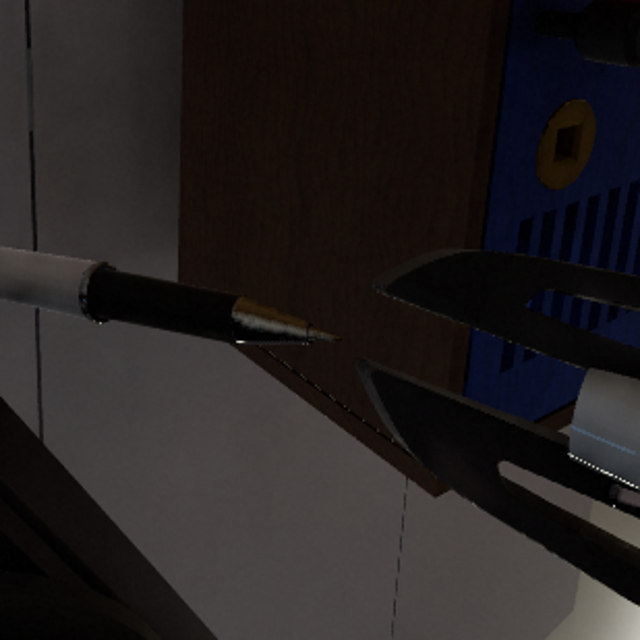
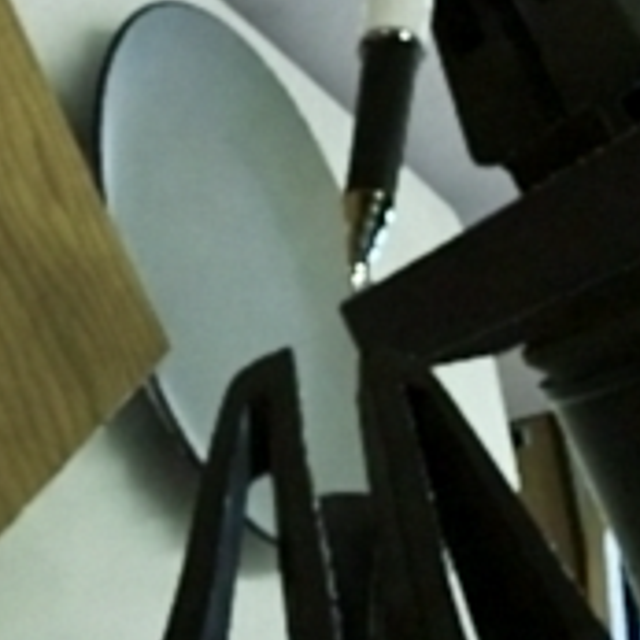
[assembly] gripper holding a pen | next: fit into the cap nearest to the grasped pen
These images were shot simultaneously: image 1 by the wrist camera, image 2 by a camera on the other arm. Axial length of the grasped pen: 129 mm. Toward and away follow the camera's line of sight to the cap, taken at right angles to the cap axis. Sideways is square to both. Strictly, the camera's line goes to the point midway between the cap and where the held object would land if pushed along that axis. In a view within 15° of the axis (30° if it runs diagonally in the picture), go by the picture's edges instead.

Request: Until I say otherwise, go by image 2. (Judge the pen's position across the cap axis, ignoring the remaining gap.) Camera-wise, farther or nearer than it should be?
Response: Nearer
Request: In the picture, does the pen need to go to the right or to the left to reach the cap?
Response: It needs to go to the left.
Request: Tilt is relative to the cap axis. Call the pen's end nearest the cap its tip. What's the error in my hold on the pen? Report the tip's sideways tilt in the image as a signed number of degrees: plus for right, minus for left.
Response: -12°
